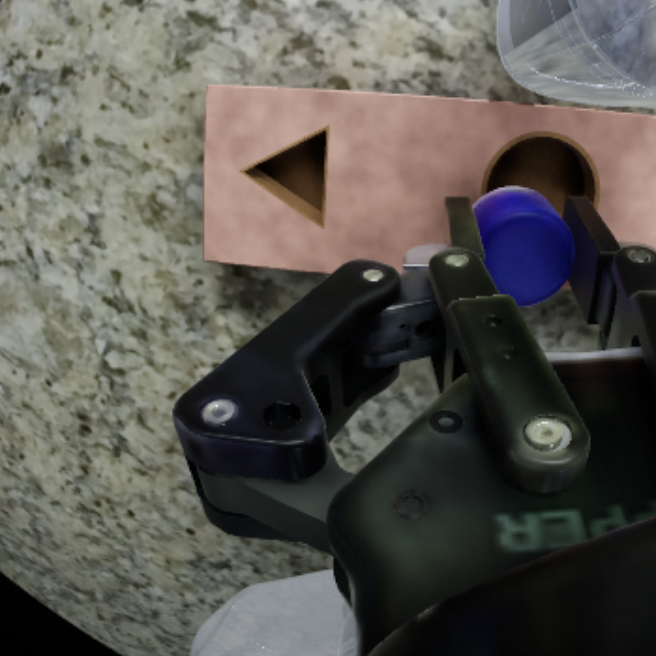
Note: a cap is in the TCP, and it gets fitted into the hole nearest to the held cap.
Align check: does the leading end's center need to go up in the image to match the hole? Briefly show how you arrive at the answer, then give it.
Leading end at [510, 234], hole at [541, 193]
Gap along the axis ≈ 9.5 mm
Pushed straight in, it lands at [506, 227]
Its miss has a component of 34.2 px down in the image
Scale that way ≈ 3.06 px/mm
Offset = 34.2 / 3.06 = 11.2 mm
So: Yes
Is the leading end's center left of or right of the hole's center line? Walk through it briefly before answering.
Leading end at [510, 234], hole at [541, 193]
Gap along the axis ≈ 9.5 mm
Pushed straight in, it lands at [506, 227]
Its miss has a component of 34.2 px left
Scale that way ≈ 3.04 px/mm
Offset = 34.2 / 3.04 = 11.2 mm
So: Left
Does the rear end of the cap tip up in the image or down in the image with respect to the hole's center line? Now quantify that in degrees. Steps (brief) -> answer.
Leading end at [510, 234]
20 mm back along its center line: [524, 260]
If it were straight, that would be at [521, 251]
The difference has a component of 8.5 px down in the image
At about 3.52 px/mm, that's 8.5 / 3.52 = 2.4 mm
Its rear end leans asin(2.4 / 20) = 7° that way, so its leading end points up in the image
So: Down, 7°
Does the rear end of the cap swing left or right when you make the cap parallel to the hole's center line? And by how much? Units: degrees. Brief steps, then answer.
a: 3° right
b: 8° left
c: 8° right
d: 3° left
Leading end at [510, 234]
20 mm back along its center line: [524, 260]
If it were straight, that would be at [521, 251]
The difference has a component of 3.6 px right
At about 3.59 px/mm, that's 3.6 / 3.59 = 1.0 mm
Its rear end leans asin(1.0 / 20) = 3° that way, so its leading end points left
So: d
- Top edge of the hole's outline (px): [543, 136]
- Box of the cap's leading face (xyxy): [460, 186, 559, 279]
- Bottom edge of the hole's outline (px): [539, 247]
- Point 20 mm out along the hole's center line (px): [555, 204]
